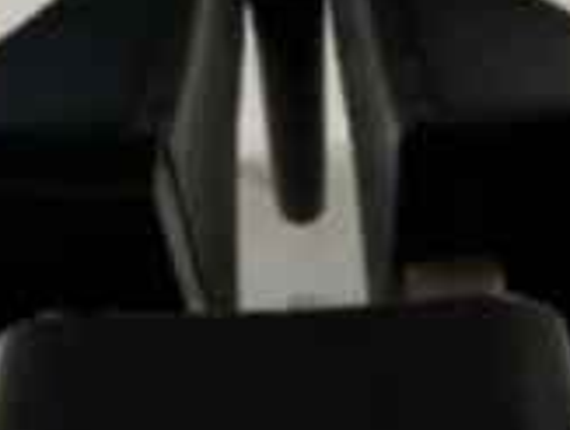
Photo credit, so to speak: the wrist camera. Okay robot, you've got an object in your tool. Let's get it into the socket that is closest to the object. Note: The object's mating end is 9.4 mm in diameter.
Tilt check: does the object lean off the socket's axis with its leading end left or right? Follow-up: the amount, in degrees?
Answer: Right, 1°
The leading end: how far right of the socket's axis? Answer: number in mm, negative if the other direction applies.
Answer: -1
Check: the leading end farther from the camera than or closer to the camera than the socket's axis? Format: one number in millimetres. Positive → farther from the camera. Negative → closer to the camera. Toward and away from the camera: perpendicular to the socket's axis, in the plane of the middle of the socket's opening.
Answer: 3
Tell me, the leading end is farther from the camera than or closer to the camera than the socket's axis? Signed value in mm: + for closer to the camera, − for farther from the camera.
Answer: -3
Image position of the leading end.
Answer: [302, 216]
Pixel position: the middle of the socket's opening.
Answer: [309, 320]
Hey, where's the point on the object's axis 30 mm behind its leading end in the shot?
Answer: [293, 99]
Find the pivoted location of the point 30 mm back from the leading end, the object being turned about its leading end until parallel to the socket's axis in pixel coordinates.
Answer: [296, 96]
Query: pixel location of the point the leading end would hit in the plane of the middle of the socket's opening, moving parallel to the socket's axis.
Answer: [306, 309]
